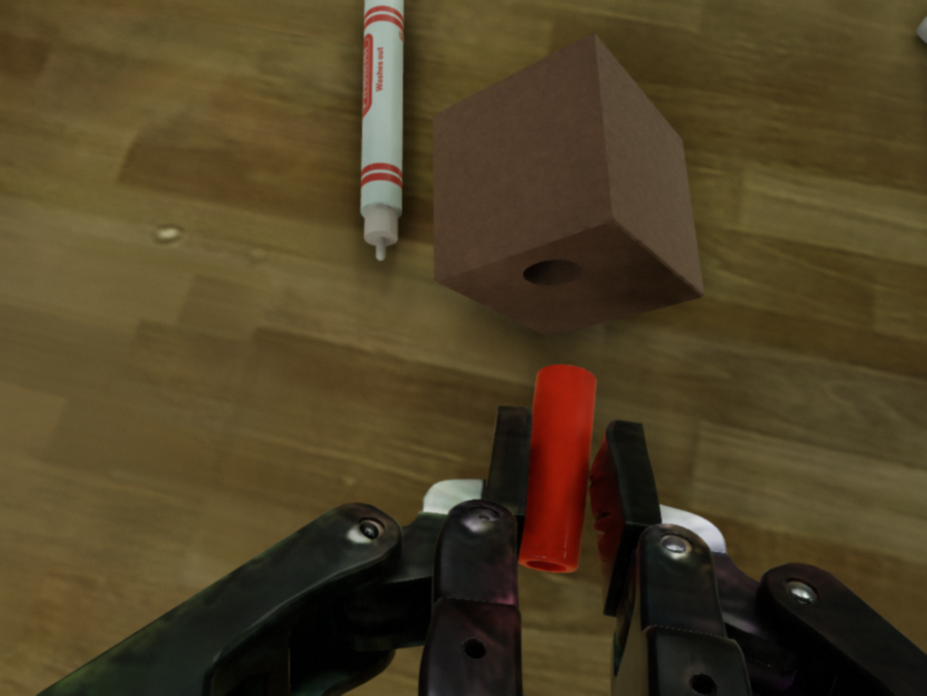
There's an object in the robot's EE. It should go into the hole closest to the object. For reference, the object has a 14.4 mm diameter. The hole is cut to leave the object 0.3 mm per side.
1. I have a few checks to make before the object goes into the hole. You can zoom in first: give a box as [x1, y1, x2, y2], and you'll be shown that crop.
[310, 180, 790, 660]
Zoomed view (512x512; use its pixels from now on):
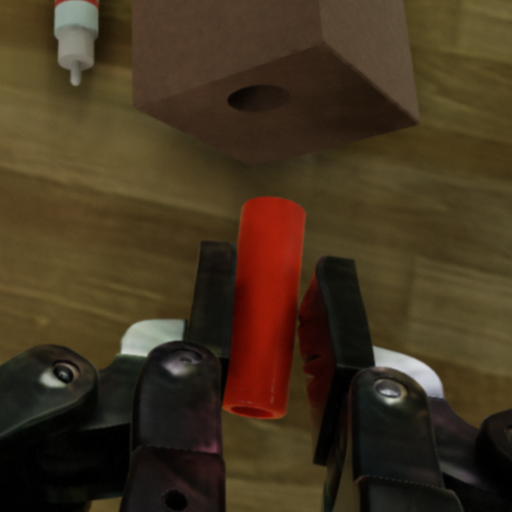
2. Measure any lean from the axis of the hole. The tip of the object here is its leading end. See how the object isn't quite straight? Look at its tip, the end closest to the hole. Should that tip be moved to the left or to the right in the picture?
Left
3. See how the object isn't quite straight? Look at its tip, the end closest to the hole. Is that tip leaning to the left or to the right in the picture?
Right
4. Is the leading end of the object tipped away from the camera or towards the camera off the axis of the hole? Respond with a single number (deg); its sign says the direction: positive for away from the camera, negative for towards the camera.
10
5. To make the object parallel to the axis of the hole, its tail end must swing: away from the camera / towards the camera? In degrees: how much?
away, 10°
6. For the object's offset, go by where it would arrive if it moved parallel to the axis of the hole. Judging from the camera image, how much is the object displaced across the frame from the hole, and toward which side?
1.6 mm toward the right
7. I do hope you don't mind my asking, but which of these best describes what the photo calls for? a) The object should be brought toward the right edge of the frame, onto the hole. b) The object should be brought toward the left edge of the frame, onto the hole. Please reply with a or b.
b
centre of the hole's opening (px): (259, 99)
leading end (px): (273, 210)
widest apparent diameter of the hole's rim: 63 px
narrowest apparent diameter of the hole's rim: 26 px
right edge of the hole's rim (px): (290, 96)
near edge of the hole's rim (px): (257, 85)
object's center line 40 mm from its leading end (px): (254, 387)
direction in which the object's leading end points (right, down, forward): [0.16, -0.88, 0.45]
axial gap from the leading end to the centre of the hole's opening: 27.8 mm
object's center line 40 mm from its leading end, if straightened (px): (286, 394)
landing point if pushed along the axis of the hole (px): (265, 98)
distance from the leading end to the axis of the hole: 1.6 mm
